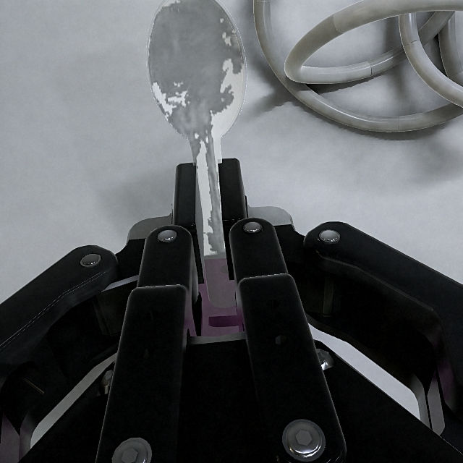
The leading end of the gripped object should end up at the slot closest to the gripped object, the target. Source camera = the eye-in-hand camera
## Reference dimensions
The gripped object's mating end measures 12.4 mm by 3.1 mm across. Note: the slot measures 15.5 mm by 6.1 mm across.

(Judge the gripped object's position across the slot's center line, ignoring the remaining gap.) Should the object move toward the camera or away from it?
toward
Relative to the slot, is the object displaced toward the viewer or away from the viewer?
Away from the viewer
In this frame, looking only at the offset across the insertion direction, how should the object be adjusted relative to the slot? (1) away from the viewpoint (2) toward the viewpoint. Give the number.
2
